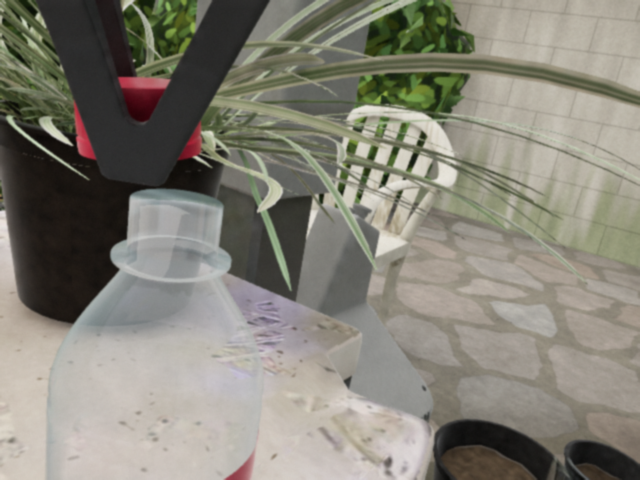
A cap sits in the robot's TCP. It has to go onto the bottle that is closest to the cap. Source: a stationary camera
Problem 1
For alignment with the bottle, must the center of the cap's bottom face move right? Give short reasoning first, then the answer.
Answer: Lower end at (141, 150), bottle at (177, 201)
Gap along the axis ≈ 11.8 mm
Pushed straight on, it lands at (138, 192)
Its miss has a component of 39.5 px left
Scale that way ≈ 3.78 px/mm
Offset = 39.5 / 3.78 = 10.4 mm
Final answer: Yes
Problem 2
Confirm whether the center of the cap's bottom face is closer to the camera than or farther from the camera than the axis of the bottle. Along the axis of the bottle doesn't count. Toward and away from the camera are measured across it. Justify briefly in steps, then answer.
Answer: Lower end at (141, 150), bottle at (177, 201)
Gap along the axis ≈ 11.8 mm
Pushed straight on, it lands at (138, 192)
Its miss has a component of 5.3 px farther from the camera
Scale that way ≈ 0.96 px/mm
Offset = 5.3 / 0.96 = 5.5 mm
Final answer: Farther
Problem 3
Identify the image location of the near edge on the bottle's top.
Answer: (178, 214)
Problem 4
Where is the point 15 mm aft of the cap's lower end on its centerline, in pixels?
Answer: (138, 93)
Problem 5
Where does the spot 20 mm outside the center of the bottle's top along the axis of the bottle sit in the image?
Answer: (184, 128)
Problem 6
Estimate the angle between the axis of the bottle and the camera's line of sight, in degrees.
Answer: 74 degrees
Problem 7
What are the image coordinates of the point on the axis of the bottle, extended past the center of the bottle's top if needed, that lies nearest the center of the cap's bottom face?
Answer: (181, 158)
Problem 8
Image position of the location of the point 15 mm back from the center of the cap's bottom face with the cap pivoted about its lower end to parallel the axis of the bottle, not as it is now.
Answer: (145, 93)
